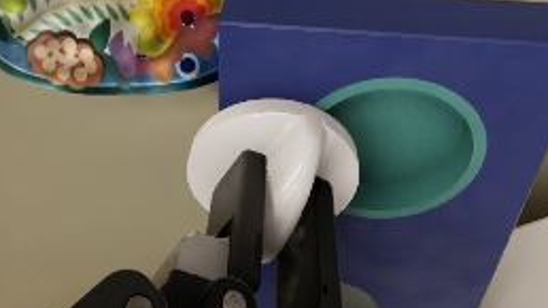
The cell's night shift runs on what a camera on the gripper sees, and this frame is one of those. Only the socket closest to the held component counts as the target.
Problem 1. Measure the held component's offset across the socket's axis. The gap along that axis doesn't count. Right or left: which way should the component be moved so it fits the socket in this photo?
right
